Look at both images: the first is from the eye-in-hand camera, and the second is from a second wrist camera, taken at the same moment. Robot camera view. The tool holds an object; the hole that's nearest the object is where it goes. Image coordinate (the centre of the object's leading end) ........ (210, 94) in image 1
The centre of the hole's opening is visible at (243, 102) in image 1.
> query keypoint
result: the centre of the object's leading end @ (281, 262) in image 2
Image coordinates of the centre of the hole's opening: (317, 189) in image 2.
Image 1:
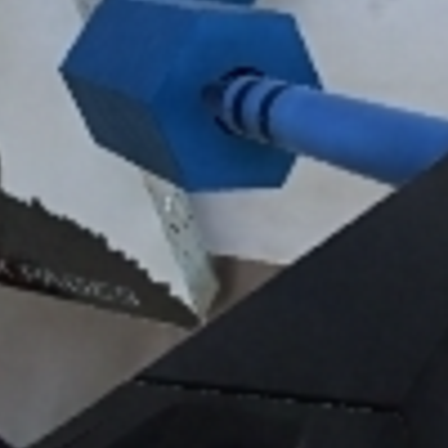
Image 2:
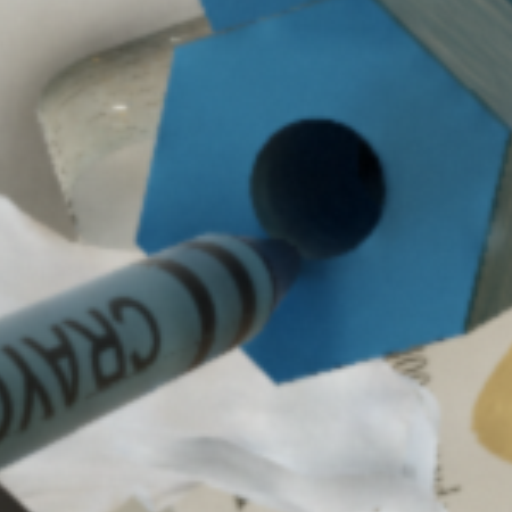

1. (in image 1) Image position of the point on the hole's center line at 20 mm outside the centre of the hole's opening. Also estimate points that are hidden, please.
(318, 126)
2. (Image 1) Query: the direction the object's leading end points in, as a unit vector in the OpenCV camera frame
[-0.39, -0.04, 0.92]
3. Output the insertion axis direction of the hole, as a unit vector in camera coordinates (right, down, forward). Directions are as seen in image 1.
[-0.44, -0.07, 0.89]
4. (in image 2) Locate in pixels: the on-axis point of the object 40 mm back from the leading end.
(46, 370)
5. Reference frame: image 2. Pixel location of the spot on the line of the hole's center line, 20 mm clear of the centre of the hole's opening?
(227, 216)
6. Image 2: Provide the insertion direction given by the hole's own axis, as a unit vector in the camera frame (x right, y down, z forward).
[0.30, -0.12, 0.95]
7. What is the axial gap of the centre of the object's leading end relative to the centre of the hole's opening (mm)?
1 mm
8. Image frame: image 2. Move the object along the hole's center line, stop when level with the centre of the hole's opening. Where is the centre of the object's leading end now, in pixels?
(284, 261)
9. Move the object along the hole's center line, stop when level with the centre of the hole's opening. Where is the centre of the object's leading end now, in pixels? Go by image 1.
(208, 93)
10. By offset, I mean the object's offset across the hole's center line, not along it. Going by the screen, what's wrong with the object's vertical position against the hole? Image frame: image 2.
It's low
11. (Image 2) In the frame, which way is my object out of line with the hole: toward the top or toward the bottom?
bottom
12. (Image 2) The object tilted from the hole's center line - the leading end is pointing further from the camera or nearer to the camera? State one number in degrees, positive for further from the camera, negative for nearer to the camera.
-3
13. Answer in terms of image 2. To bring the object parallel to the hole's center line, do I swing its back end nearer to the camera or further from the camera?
nearer
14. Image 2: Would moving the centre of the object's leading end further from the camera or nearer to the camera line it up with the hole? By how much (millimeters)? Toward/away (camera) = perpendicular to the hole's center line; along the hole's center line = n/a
nearer, 4 mm
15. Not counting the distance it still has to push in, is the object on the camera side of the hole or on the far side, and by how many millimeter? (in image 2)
On the far side, 4 mm.
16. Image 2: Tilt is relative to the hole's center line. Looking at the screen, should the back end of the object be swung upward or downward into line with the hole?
upward
